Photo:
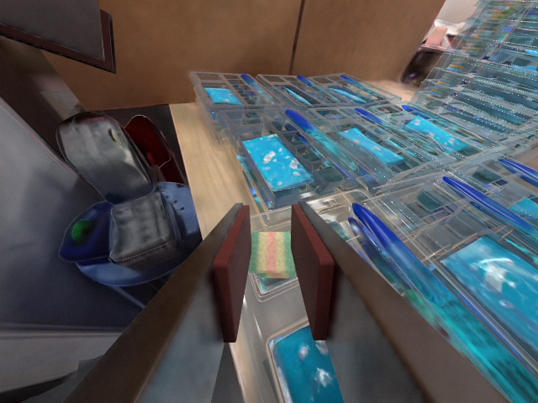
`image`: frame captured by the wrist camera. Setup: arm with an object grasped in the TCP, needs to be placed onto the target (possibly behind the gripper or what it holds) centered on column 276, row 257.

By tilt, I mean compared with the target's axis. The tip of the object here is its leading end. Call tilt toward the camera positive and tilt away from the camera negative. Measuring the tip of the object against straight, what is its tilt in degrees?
+6.9°

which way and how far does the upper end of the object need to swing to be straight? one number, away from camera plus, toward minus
-6.9°

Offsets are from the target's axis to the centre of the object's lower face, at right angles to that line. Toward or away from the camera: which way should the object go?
Away from the camera

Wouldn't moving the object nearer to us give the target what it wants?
No

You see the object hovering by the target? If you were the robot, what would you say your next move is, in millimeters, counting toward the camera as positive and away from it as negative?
-4.4 mm

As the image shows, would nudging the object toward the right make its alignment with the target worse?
No

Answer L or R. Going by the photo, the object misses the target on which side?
L

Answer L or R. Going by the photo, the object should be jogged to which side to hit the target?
R

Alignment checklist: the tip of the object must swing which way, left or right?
left

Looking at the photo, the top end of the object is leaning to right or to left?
left

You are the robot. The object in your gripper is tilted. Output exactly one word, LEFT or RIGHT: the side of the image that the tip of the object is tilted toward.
RIGHT
